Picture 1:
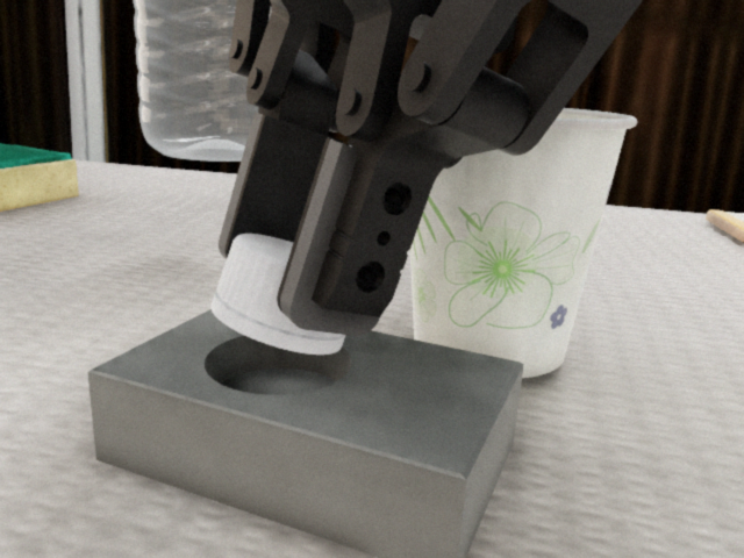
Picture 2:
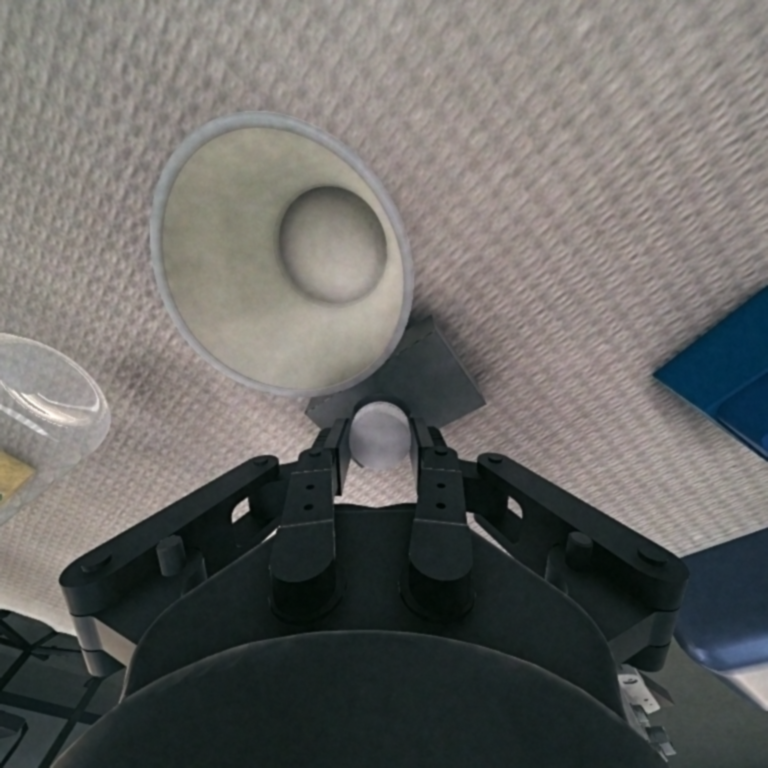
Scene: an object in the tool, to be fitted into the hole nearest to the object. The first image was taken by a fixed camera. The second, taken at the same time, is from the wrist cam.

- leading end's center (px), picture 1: (277, 325)
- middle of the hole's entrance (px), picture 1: (279, 359)
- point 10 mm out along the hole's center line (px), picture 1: (279, 321)
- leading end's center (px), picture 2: (380, 429)
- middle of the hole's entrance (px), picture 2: (381, 419)
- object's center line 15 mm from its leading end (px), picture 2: (379, 440)
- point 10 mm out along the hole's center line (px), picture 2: (380, 430)
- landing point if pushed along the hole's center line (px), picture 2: (381, 419)
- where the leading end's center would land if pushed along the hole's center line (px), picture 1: (277, 359)
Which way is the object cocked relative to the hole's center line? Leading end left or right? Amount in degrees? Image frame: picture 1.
left, 17.8°
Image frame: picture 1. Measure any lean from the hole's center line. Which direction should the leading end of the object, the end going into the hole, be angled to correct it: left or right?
right
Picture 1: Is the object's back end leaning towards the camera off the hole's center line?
no
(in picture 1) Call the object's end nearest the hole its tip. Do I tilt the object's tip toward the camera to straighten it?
No.
